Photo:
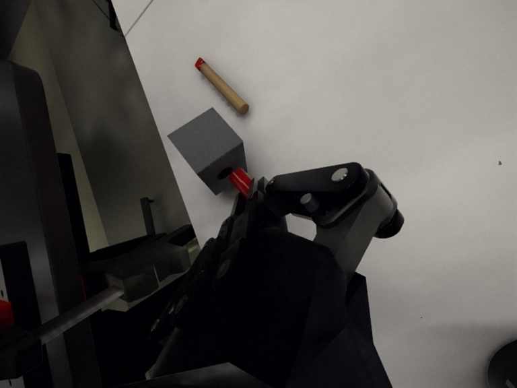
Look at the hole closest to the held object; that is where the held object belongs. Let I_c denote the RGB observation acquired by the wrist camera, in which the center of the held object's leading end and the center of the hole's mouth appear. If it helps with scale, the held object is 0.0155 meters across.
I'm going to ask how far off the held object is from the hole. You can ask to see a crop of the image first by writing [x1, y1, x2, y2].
[190, 130, 290, 230]
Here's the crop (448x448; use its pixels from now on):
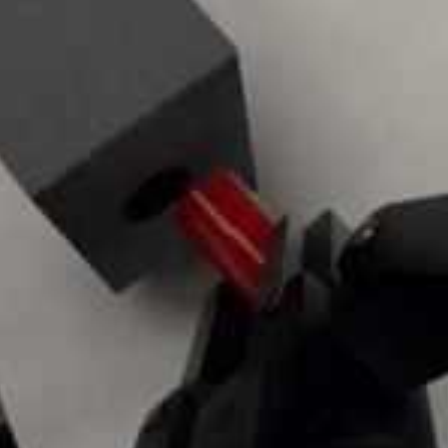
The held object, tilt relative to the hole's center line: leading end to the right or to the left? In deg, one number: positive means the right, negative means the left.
-0.5
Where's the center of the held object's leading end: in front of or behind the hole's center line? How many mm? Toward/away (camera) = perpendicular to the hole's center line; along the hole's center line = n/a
2 mm behind
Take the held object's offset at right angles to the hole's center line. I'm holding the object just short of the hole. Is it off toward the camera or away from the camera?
It's off away from the camera.
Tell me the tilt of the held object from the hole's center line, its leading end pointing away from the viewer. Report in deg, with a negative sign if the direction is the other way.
-2.8
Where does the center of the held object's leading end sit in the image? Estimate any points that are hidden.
(204, 196)
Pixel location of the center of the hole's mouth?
(156, 195)
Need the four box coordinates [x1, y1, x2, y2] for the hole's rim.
[123, 166, 189, 222]
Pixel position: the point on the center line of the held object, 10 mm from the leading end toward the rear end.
(234, 232)
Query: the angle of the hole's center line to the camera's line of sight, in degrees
65.5
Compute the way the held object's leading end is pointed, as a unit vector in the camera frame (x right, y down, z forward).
[-0.64, -0.75, 0.16]
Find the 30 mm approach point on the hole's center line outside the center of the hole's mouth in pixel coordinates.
(247, 306)
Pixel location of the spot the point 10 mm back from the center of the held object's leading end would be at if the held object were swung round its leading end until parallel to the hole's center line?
(233, 232)
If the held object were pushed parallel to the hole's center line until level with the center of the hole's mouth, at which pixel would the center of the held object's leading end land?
(187, 176)
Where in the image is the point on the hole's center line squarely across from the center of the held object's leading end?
(173, 215)
